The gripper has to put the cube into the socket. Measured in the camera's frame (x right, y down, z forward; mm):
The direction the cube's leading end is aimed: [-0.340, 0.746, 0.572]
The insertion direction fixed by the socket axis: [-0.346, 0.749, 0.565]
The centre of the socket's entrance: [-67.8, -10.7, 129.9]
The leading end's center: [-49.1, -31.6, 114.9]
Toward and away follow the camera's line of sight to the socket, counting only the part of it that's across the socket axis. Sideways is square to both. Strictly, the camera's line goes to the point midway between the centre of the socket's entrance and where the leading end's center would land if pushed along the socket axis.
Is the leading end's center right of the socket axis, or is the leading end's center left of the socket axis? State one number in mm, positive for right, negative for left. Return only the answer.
8.5

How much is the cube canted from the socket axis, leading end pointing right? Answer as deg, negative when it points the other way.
0.5

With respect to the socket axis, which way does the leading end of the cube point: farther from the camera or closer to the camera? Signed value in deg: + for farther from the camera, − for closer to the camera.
0.3
